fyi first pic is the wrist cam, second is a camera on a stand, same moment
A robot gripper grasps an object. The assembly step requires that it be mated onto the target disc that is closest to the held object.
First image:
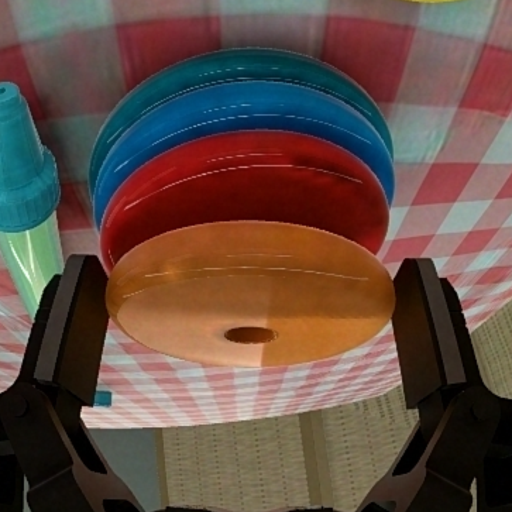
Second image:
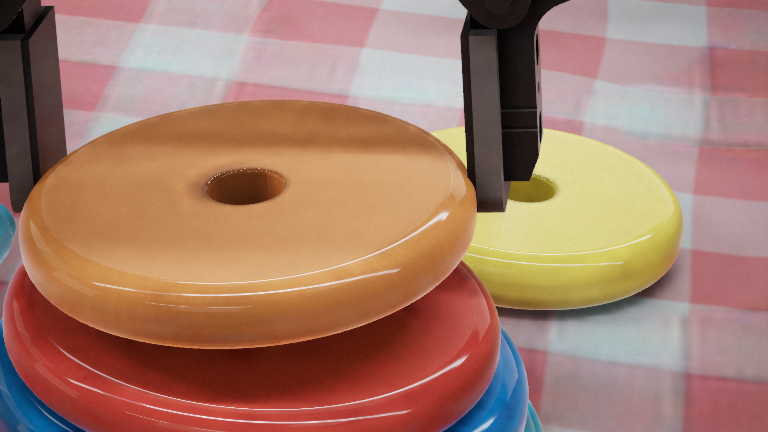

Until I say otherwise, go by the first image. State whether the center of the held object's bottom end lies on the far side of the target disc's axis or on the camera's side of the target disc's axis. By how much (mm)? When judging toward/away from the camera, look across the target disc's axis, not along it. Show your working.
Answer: The first image: leading end at [250, 297], target disc at [249, 265]
The second image: leading end at [250, 246], target disc at [254, 293]
Let g be the gap along the axis, d the offset away from the first image's camera, and s the offset to the right in the first image
s ≈ -1.3 mm
In the first image it looks 10.0 mm out along the axis: 0.86 g + 0.5 d = 10.0
In the second image it looks 9.1 mm out along the axis: 0.88 g - 0.48 d - 0.03 s = 9.1
Solving: g = 10.9 mm, d = 1.2 mm
=> 1.2 mm to the far side
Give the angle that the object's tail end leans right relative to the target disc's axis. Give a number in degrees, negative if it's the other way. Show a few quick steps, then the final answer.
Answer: Leading end at [250, 297]
10 mm back along its center line: [250, 326]
If it were straight, that would be at [254, 326]
The difference has a component of 4.3 px left
At about 3.29 px/mm, that's 4.3 / 3.29 = 1.3 mm
Its tail end leans asin(1.3 / 10) = 7° that way, so its leading end points right
=> -7
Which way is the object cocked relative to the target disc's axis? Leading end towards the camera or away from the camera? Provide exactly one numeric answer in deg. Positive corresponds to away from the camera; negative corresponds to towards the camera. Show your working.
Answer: If it were straight, the object would be seen about 65° from end-on
It's seen about 65° from end-on
Its tail end leans 65 - 65 = 0°
=> 0
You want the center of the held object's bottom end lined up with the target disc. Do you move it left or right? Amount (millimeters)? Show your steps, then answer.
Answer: Leading end at [250, 297], target disc at [249, 265]
Gap along the axis ≈ 10.9 mm
Pushed straight on, it lands at [246, 267]
Its miss has a component of 3.8 px left
Scale that way ≈ 3.03 px/mm
Offset = 3.8 / 3.03 = 1.3 mm
=> 1.3 mm right
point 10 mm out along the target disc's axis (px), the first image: [253, 292]
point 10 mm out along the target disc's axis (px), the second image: [257, 248]
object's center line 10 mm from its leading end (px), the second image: [246, 199]
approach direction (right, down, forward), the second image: [-0.08, 0.89, 0.46]
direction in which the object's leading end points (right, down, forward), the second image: [0.06, 0.89, 0.45]
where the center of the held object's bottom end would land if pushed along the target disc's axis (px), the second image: [247, 295]
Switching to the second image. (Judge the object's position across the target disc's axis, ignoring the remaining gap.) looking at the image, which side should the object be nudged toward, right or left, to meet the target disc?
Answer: right
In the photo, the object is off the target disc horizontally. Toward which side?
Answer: The left side
